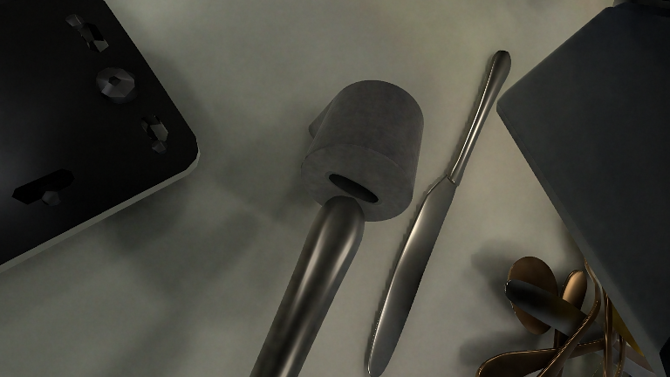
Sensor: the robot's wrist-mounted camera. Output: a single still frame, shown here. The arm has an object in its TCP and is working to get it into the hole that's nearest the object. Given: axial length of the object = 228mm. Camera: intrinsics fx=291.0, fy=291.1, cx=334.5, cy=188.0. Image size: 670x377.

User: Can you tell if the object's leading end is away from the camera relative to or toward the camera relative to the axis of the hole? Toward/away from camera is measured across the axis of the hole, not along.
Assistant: away
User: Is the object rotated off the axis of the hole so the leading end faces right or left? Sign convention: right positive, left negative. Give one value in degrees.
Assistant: 4
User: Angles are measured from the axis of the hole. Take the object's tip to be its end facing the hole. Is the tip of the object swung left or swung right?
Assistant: It's swung right.
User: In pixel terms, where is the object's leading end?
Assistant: x=351, y=200
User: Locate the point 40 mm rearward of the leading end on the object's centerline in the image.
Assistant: x=302, y=315
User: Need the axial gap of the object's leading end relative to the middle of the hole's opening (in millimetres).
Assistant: 3.1 mm
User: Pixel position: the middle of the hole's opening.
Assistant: x=353, y=188
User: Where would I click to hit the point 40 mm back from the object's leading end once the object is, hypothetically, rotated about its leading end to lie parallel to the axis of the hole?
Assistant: x=312, y=319
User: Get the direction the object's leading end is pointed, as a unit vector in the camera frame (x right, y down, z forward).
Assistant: [0.35, -0.73, 0.59]
